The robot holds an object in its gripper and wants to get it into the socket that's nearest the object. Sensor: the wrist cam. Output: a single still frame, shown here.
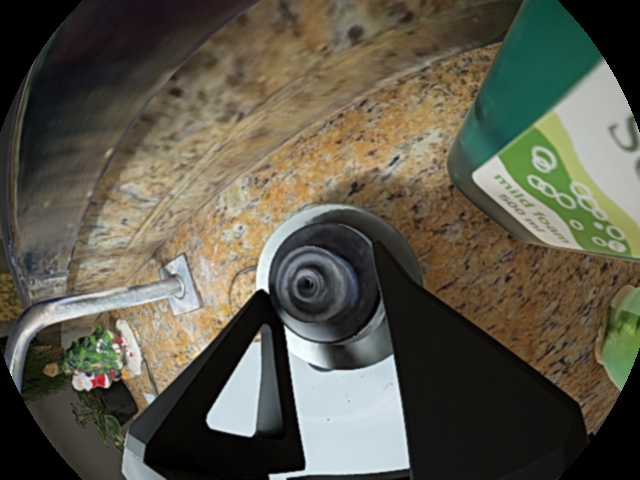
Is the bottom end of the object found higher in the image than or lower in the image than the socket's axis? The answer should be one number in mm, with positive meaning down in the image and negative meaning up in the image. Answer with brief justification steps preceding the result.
Leading end at (325, 283), socket at (331, 294)
Gap along the axis ≈ 7.9 mm
Pushed straight in, it lands at (330, 279)
Its miss has a component of 15.5 px up in the image
Scale that way ≈ 2.17 px/mm
Offset = 15.5 / 2.17 = 7.1 mm
=> -7.1
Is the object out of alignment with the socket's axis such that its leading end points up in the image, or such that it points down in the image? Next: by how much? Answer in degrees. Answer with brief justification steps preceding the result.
Leading end at (325, 283)
10 mm back along its center line: (316, 284)
If it were straight, that would be at (317, 288)
The difference has a component of 4.5 px up in the image
At about 2.61 px/mm, that's 4.5 / 2.61 = 1.7 mm
Its back end leans asin(1.7 / 10) = 10° that way, so its leading end points down in the image
=> down, 10°
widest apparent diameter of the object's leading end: 119 px
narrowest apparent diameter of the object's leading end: 112 px
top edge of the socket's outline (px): (331, 238)
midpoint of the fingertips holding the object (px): (320, 277)
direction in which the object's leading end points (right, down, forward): [0.38, 0.13, 0.92]
